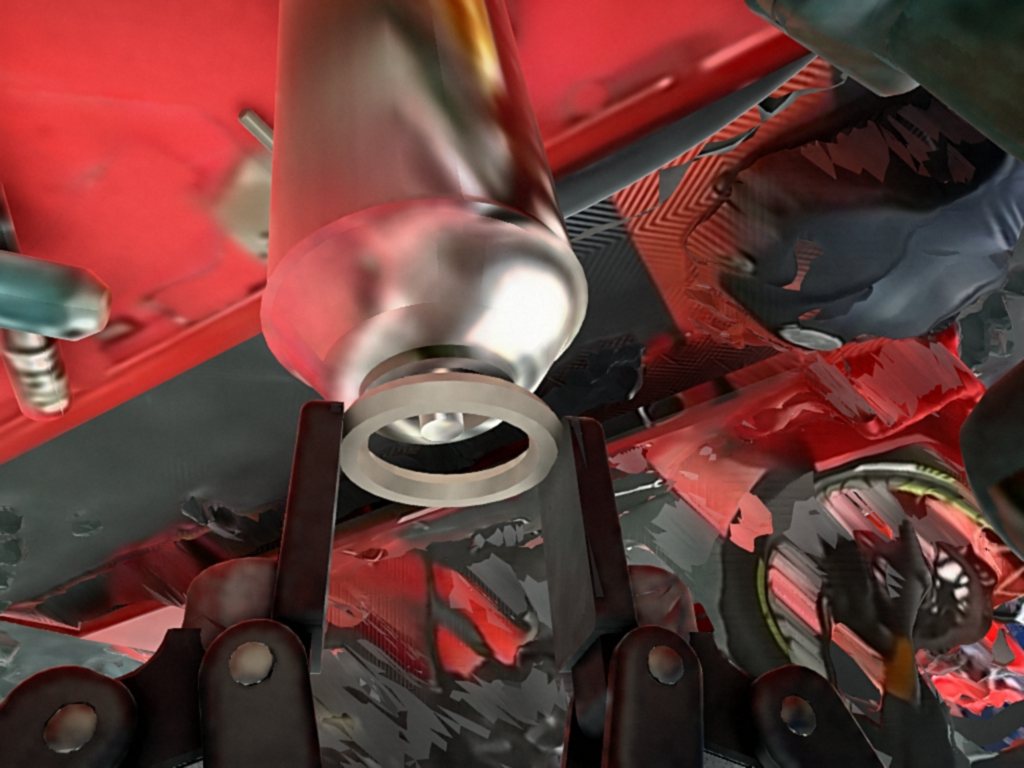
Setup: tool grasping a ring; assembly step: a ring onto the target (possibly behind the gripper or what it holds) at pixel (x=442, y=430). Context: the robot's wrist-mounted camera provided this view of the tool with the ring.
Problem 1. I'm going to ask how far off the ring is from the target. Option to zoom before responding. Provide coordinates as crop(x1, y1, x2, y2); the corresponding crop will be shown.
crop(260, 200, 590, 530)
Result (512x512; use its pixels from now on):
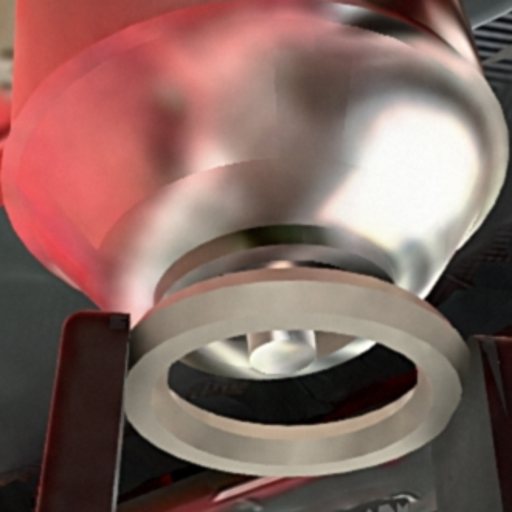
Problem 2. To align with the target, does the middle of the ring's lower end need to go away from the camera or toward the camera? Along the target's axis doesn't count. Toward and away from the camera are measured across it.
away
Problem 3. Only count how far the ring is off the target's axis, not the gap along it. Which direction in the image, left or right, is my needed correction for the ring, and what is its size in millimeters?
Left, 1 mm
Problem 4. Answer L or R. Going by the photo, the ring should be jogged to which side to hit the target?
L
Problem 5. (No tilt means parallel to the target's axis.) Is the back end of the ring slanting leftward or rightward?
It slants leftward.
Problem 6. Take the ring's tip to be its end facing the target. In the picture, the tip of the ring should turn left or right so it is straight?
left
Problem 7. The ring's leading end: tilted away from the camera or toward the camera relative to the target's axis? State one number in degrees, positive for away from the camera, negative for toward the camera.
1
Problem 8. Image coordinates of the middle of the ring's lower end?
(293, 362)
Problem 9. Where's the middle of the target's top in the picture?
(283, 357)
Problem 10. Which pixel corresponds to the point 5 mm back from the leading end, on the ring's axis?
(293, 400)
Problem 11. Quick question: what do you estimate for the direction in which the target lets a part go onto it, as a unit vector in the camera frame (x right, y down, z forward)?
[-0.15, -0.82, 0.55]
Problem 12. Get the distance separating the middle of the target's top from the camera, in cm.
13.6 cm
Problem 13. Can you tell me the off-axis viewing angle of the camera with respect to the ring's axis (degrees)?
59 degrees
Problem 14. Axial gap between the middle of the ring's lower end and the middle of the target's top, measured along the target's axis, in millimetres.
3 mm
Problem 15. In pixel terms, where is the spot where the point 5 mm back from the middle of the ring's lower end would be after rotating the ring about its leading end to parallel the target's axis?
(298, 400)
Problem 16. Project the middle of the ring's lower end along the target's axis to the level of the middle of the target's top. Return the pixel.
(291, 342)
